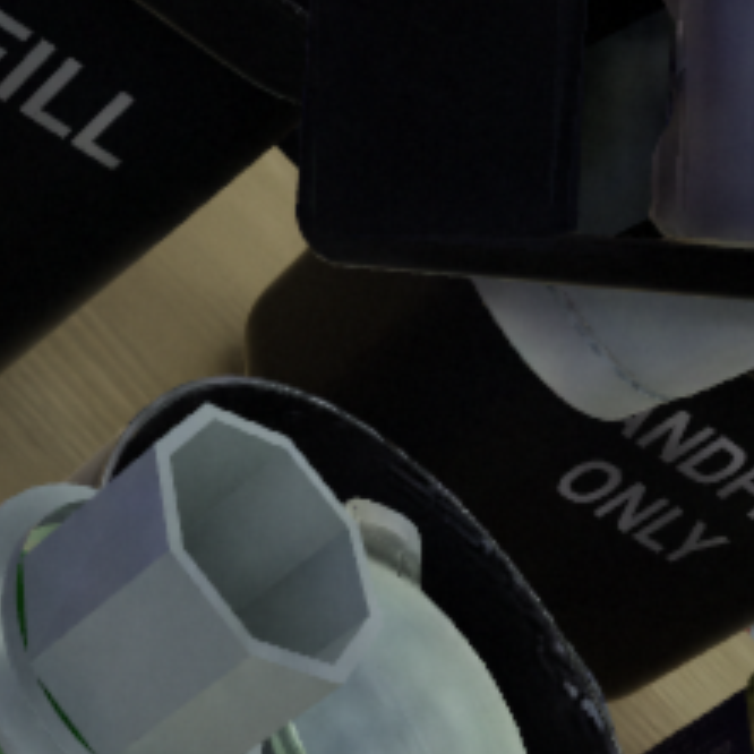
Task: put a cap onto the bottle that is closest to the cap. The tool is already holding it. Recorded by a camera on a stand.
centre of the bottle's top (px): (271, 536)
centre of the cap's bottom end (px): (532, 224)
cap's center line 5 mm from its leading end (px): (592, 196)
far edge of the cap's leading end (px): (587, 187)
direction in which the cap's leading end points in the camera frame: [-0.77, 0.45, 0.45]
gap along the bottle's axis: 33.4 mm
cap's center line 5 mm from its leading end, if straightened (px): (583, 182)
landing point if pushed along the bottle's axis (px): (229, 473)

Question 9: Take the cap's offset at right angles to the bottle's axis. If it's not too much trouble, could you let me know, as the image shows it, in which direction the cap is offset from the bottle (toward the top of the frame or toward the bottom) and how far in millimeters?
Toward the top of the frame, 5.9 mm

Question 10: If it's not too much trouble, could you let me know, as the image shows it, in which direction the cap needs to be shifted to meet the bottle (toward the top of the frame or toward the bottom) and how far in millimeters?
Toward the bottom of the frame, 5.9 mm

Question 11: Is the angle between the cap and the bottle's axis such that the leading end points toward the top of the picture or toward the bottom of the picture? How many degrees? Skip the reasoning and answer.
13° up

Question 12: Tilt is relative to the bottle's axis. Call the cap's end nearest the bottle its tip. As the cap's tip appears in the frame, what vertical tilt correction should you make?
Tip tilted down

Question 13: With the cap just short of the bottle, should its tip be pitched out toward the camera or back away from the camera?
Out toward the camera

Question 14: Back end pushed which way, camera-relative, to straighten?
Away from the camera.
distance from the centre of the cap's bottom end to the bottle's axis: 5.9 mm
